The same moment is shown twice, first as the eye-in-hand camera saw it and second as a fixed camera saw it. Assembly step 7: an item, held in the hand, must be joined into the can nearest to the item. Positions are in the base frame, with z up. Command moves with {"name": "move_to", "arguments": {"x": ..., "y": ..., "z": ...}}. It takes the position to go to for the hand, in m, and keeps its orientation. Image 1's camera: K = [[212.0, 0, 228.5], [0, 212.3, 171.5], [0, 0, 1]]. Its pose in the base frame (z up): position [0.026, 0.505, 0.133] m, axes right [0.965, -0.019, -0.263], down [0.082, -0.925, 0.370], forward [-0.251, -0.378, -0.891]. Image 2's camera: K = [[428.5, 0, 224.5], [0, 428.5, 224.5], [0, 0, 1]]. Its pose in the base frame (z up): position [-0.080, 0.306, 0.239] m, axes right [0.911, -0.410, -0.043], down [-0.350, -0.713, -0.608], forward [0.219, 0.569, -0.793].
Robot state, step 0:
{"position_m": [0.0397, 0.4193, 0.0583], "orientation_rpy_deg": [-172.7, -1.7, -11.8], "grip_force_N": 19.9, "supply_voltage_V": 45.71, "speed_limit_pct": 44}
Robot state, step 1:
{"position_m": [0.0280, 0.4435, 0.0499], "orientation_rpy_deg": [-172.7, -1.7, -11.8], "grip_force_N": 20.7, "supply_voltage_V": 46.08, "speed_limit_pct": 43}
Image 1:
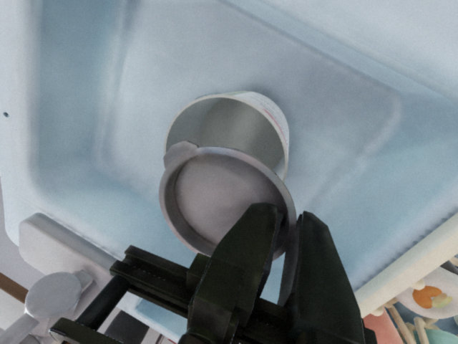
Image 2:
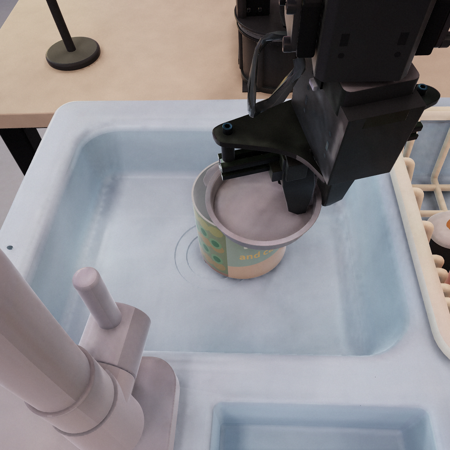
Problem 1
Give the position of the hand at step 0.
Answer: [0.0397, 0.4193, 0.0583]

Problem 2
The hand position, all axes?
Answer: [0.0280, 0.4435, 0.0499]

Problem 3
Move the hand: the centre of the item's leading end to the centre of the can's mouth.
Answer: {"name": "move_to", "arguments": {"x": 0.0238, "y": 0.4634, "z": 0.0463}}
